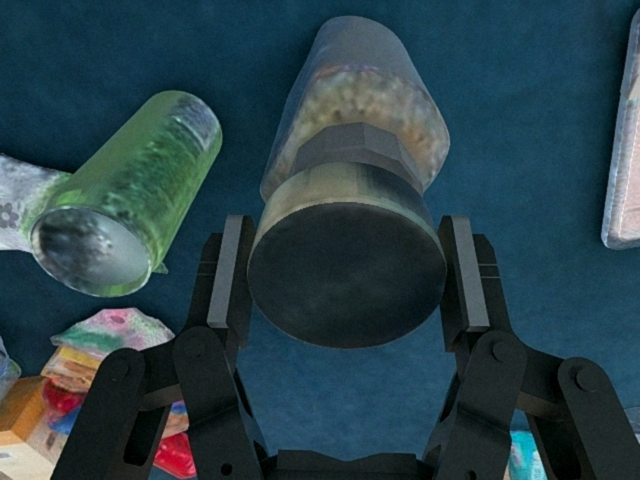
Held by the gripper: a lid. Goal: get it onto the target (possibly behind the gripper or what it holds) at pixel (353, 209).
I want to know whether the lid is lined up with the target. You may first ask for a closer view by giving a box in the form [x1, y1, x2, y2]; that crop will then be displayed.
[220, 80, 540, 400]
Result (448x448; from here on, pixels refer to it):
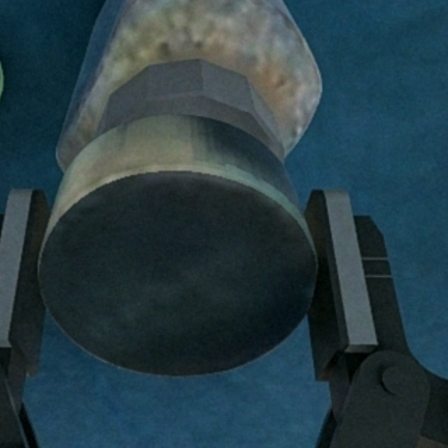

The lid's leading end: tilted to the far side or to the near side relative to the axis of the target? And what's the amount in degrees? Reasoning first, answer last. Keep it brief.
Leading end at [174, 223]
20 mm back along its center line: [175, 276]
If it were straight, that would be at [175, 277]
The difference has a component of 1.3 px to the near side
At about 3.28 px/mm, that's 1.3 / 3.28 = 0.4 mm
Its rear end leans asin(0.4 / 20) = 1° that way, so its leading end points to the far side
Answer: far side, 1 deg

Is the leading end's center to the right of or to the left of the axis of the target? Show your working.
Leading end at [174, 223], target at [186, 181]
Gap along the axis ≈ 19.5 mm
Pushed straight on, it lands at [174, 181]
Its miss has a component of 12.3 px left
Scale that way ≈ 3.6 px/mm
Offset = 12.3 / 3.6 = 3.4 mm
Answer: left

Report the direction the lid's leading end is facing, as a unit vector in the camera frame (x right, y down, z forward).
[0.04, -0.59, 0.80]
